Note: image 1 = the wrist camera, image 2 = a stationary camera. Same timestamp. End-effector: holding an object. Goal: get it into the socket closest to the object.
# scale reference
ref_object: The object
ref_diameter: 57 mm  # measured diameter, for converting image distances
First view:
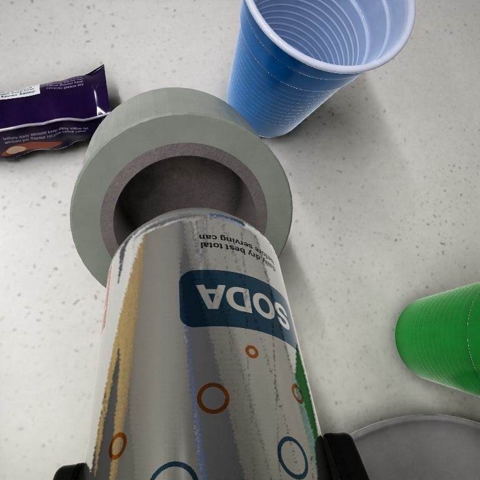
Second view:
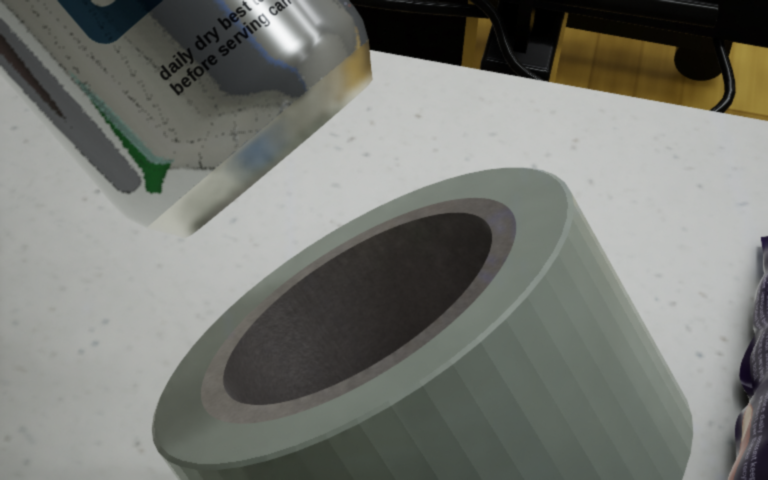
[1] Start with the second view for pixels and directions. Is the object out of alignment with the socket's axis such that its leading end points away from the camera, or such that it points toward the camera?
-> Toward
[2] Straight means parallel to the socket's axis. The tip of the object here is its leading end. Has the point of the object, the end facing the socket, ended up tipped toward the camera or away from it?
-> Toward the camera
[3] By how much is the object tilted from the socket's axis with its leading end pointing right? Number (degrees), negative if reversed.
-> 8
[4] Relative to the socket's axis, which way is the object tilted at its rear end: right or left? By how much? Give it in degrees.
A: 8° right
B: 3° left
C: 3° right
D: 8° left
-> D
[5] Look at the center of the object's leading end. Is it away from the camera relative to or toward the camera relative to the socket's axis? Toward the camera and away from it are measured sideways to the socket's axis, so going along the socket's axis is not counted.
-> Toward
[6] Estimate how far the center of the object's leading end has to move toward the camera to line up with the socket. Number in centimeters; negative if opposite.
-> -0.26
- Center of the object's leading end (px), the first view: (194, 256)
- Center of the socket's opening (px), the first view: (186, 224)
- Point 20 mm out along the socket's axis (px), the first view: (191, 247)
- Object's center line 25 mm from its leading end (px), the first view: (198, 313)
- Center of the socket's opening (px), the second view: (355, 303)
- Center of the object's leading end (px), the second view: (279, 159)
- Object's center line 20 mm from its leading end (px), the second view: (208, 76)
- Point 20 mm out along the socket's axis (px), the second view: (301, 220)
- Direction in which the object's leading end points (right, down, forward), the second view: [0.64, 0.76, 0.10]
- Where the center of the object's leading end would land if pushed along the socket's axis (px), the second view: (368, 300)
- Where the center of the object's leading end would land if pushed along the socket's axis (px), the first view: (186, 216)
